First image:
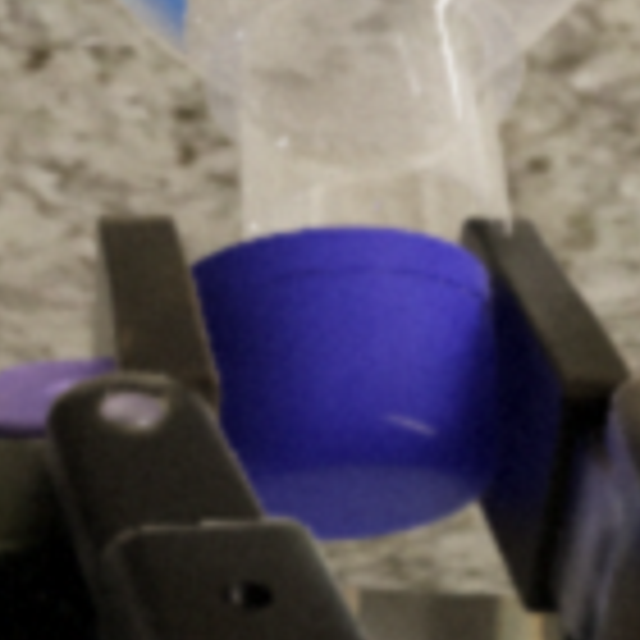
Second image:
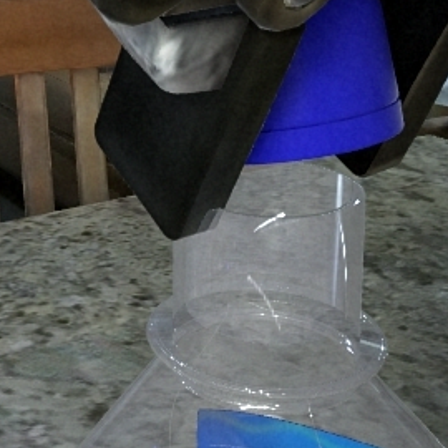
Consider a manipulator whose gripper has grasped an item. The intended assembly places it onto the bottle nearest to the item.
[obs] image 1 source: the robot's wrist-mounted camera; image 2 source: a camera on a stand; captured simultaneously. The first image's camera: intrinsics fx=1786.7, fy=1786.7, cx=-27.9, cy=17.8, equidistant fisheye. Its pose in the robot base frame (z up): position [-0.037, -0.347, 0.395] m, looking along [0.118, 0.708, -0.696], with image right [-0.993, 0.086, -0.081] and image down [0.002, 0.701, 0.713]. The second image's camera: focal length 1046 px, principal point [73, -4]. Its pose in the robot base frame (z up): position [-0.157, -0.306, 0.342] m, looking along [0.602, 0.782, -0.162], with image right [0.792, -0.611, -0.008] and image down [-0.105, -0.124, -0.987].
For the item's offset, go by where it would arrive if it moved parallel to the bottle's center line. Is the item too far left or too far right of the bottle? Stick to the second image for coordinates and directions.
right

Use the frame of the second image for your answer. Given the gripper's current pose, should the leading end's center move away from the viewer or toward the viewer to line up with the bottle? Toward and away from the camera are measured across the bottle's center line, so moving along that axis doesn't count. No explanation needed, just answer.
toward

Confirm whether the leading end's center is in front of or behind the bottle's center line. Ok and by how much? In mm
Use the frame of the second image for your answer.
4 mm behind

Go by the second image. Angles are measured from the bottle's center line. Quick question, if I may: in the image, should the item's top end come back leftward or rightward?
It should come back 10° rightward.

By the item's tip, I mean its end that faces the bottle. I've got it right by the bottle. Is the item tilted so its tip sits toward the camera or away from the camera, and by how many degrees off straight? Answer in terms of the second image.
Tip toward the camera, 6°

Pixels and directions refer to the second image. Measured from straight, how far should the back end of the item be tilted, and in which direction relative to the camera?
6°, toward the camera
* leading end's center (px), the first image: [325, 296]
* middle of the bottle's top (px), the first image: [377, 245]
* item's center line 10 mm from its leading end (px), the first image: [332, 399]
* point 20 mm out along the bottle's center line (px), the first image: [390, 429]
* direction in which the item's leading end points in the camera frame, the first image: [0.03, -0.84, 0.54]
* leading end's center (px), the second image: [290, 139]
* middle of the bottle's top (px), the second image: [268, 186]
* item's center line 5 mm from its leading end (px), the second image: [285, 103]
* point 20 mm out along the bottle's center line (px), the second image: [271, 40]
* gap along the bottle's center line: 5 mm
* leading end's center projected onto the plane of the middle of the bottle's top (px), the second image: [289, 177]
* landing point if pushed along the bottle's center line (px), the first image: [323, 249]

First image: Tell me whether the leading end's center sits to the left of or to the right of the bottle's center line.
left

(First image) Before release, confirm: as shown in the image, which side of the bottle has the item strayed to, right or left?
Left
